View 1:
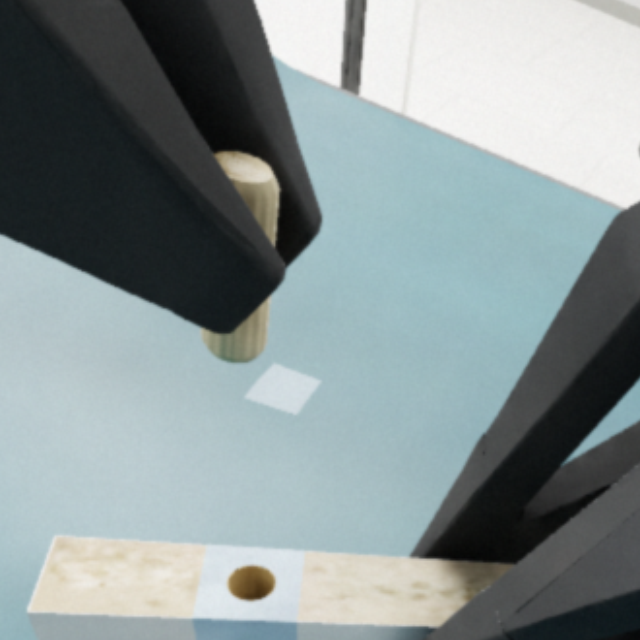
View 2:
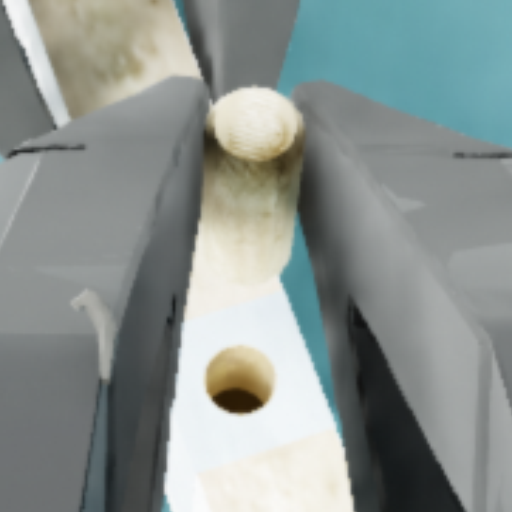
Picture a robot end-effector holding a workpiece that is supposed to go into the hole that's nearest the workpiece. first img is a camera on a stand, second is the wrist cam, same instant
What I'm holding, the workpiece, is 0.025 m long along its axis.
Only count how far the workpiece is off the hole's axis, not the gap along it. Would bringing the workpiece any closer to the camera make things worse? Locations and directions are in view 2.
Yes

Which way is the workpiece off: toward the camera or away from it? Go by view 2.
Toward the camera, 2.4 mm.

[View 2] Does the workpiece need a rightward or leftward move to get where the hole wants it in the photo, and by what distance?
Rightward, 0.7 mm

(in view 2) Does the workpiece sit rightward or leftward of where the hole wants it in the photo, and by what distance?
Leftward, 0.7 mm

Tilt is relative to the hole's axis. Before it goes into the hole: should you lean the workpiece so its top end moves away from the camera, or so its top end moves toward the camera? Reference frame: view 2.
toward
